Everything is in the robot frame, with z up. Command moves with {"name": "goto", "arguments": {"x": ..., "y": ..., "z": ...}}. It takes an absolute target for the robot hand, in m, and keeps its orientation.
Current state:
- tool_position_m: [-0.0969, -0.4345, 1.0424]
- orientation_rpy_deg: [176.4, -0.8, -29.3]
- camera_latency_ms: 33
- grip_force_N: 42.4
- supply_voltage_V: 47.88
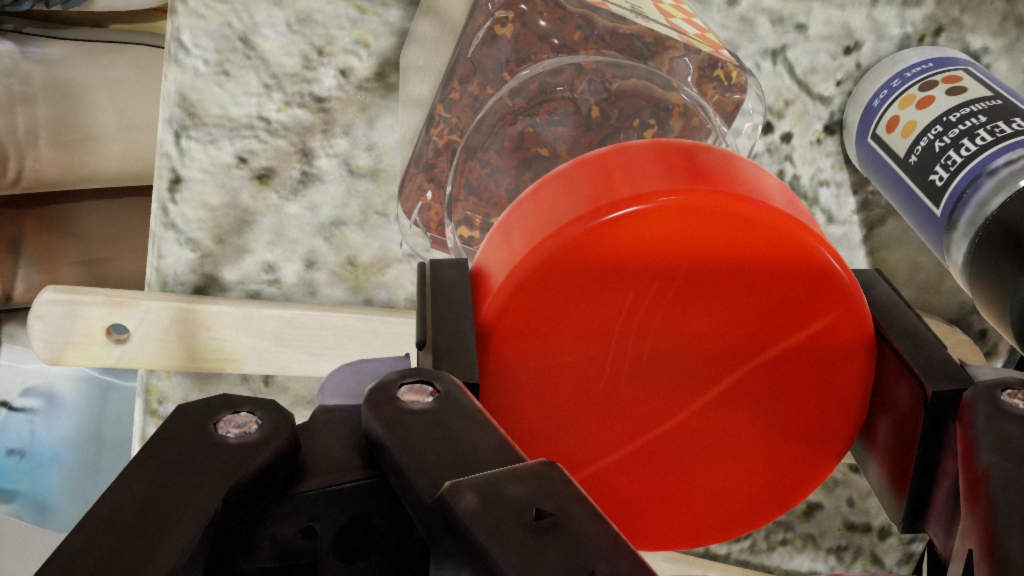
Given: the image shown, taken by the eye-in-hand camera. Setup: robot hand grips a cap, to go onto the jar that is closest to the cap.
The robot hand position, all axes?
[-0.0969, -0.4345, 1.0424]

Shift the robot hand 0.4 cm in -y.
{"name": "goto", "arguments": {"x": -0.0969, "y": -0.4385, "z": 1.0424}}

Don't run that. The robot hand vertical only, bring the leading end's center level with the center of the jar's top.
{"name": "goto", "arguments": {"x": -0.0969, "y": -0.4345, "z": 1.0267}}
